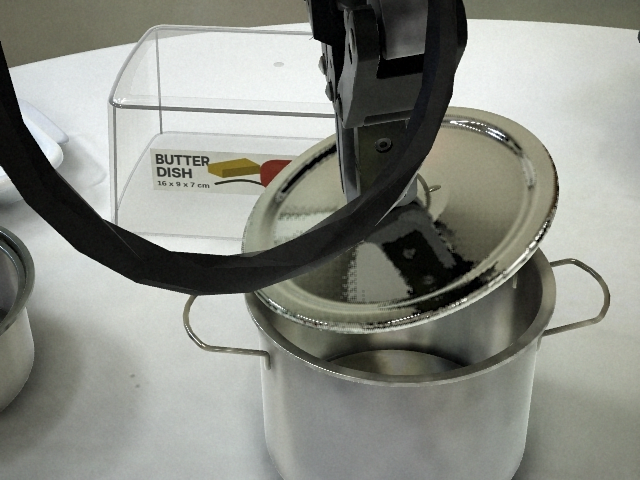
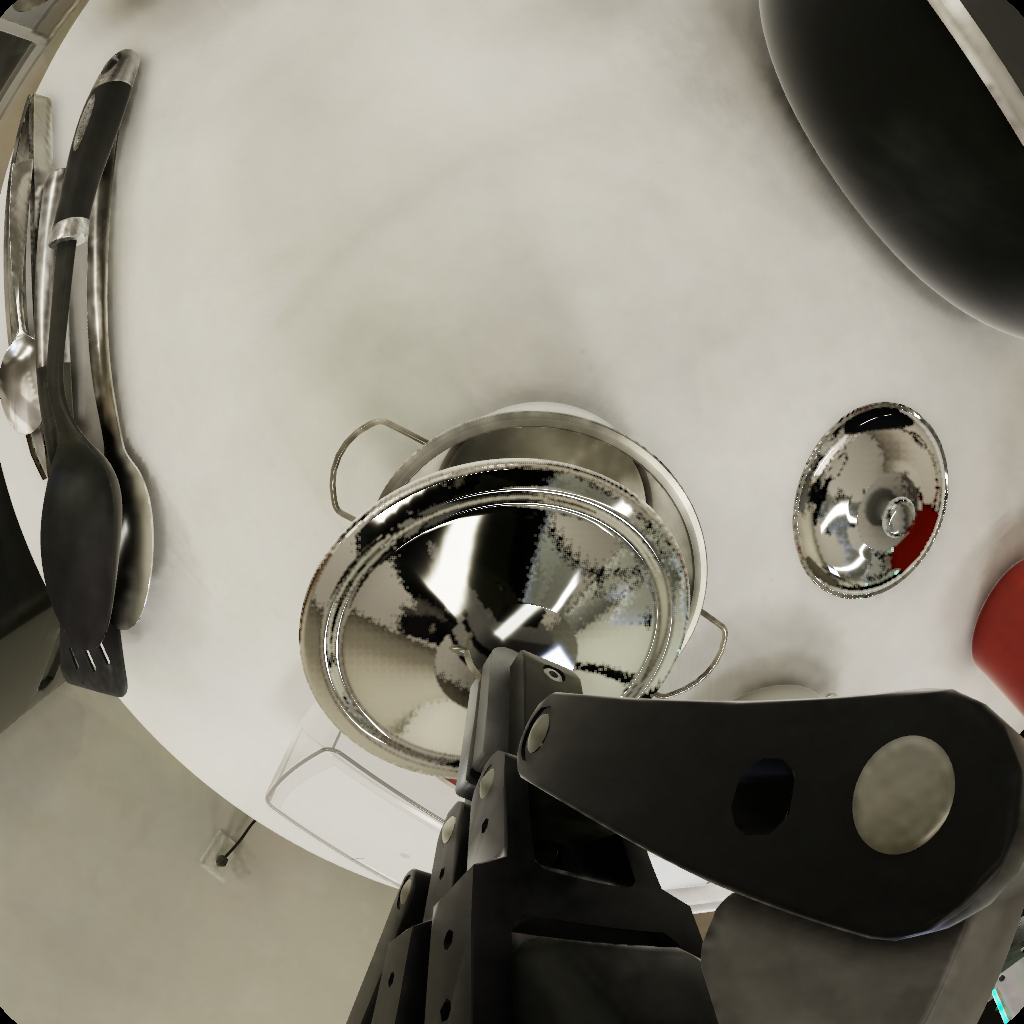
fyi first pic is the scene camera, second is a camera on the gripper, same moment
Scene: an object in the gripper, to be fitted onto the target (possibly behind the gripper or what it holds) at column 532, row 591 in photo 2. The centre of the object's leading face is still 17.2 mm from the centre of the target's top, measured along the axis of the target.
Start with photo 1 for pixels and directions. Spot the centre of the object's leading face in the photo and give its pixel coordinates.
(395, 211)
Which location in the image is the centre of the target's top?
(398, 276)
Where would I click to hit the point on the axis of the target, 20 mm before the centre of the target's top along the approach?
(400, 224)
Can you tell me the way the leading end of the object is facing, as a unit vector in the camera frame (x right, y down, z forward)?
[0.30, 0.72, 0.63]
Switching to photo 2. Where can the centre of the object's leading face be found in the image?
(505, 653)
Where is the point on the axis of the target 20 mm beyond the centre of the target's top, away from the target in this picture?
(527, 630)
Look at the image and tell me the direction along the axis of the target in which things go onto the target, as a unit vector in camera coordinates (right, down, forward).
[0.09, -0.31, 0.95]
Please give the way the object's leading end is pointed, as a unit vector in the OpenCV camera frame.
[-0.19, -0.39, 0.90]
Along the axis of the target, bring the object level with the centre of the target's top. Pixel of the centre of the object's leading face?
(511, 619)
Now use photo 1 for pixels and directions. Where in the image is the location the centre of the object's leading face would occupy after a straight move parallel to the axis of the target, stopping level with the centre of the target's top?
(394, 256)
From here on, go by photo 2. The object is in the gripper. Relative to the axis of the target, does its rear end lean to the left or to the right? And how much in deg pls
Right, 17°
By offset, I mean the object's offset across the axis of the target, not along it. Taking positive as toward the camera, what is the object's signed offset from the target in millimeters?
-9.8 mm
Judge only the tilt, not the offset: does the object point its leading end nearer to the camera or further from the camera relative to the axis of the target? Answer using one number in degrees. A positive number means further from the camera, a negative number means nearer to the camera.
-3
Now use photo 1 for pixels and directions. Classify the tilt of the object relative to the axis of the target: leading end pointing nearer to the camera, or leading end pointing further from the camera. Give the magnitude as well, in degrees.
Further, 7°
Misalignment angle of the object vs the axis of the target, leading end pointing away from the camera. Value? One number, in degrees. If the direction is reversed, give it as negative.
7
